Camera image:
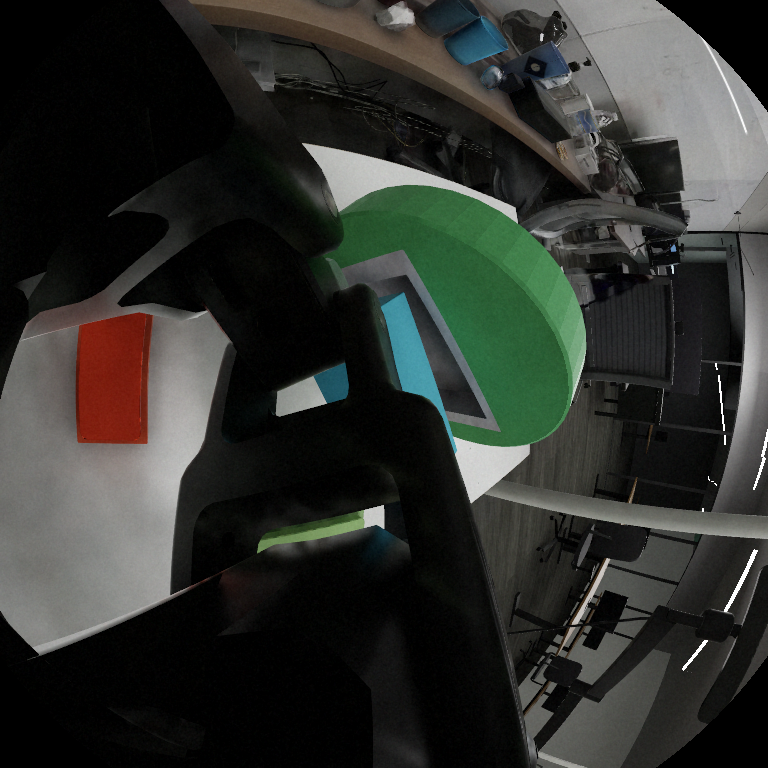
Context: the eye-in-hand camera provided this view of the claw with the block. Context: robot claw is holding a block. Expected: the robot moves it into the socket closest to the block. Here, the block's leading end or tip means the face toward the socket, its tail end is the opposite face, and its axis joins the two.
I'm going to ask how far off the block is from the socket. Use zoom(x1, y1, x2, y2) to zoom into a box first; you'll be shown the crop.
zoom(290, 240, 560, 510)
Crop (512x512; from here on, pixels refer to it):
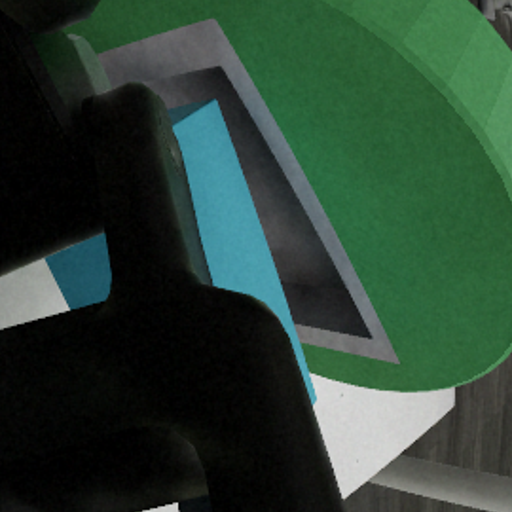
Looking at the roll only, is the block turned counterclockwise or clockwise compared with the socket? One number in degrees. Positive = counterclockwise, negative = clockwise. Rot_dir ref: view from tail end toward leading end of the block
-1
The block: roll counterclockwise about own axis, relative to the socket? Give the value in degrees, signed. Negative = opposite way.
-1
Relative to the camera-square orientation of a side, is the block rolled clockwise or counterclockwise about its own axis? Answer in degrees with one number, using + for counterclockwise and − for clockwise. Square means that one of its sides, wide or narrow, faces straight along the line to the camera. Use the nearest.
-33
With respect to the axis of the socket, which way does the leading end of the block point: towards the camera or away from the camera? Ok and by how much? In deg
18° away
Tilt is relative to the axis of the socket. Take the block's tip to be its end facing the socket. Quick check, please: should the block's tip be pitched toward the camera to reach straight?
Yes
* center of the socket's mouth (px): (239, 220)
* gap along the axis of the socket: 13.0 mm
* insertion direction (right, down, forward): [0.56, -0.73, 0.38]
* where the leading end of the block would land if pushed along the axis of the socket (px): (240, 220)
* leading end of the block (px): (205, 267)
